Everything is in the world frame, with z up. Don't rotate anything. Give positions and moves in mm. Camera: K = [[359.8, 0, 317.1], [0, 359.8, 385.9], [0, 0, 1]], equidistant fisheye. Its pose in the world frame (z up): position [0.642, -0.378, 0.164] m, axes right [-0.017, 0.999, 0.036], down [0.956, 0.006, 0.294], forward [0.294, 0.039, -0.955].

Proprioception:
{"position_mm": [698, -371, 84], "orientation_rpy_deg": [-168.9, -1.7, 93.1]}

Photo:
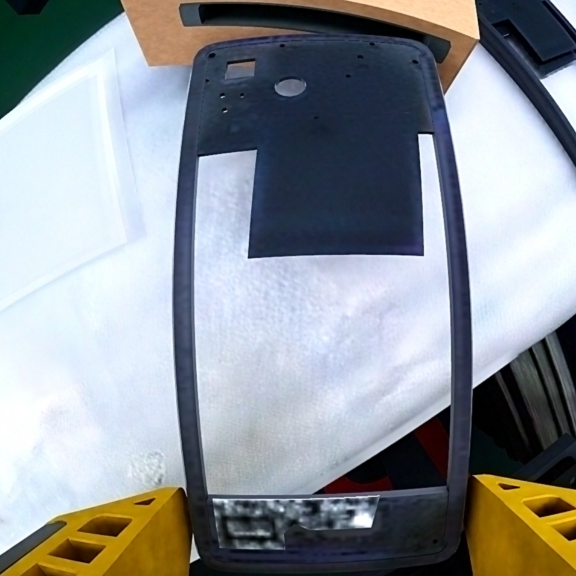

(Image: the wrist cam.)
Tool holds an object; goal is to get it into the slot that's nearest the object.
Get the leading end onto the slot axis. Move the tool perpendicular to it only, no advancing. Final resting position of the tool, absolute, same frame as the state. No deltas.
[697, -373, 85]
